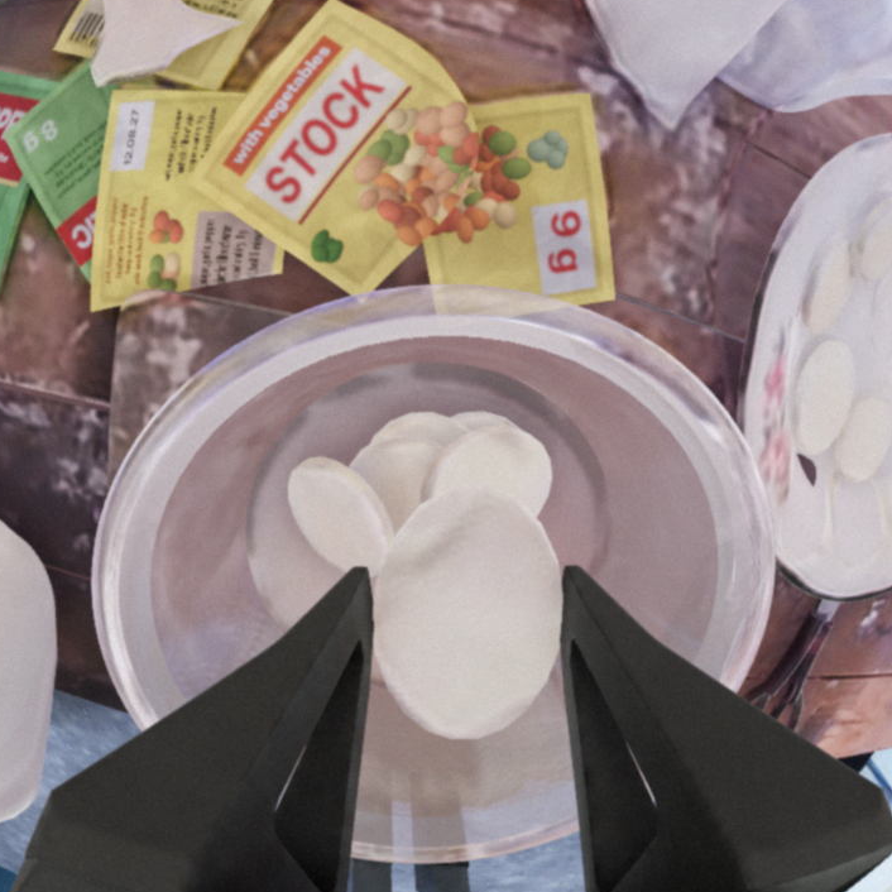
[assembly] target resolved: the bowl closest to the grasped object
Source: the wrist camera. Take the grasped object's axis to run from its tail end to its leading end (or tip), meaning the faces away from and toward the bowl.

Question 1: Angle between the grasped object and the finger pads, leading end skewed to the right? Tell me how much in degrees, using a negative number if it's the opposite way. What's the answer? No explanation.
+4
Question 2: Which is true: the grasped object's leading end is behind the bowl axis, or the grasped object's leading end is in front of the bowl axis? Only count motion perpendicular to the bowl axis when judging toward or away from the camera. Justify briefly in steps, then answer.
Leading end at (467, 620), bowl at (449, 678)
Gap along the axis ≈ 5.5 mm
Pushed straight in, it lands at (464, 606)
Its miss has a component of 69.0 px toward the viewer
Scale that way ≈ 3.34 px/mm
Offset = 69.0 / 3.34 = 20.7 mm
So: in front
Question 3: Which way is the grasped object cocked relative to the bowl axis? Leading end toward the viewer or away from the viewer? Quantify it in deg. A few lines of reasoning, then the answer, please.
If it were straight, the grasped object would be seen about 36° from end-on
It's seen about 31° from end-on
Its tail end leans 36 - 31 = 5° toward the viewer, so its leading end points away from the viewer
So: away, 5°
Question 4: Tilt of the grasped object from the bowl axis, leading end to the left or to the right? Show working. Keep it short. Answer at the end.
Leading end at (467, 620)
10 mm back along its center line: (463, 645)
If it were straight, that would be at (473, 648)
The difference has a component of 8.8 px to the left
At about 5.06 px/mm, that's 8.8 / 5.06 = 1.7 mm
Its tail end leans asin(1.7 / 10) = 10° that way, so its leading end points to the right
So: right
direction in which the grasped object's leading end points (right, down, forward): [0.10, -0.24, 0.97]
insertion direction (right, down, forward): [-0.09, -0.32, 0.94]
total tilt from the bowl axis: 12°
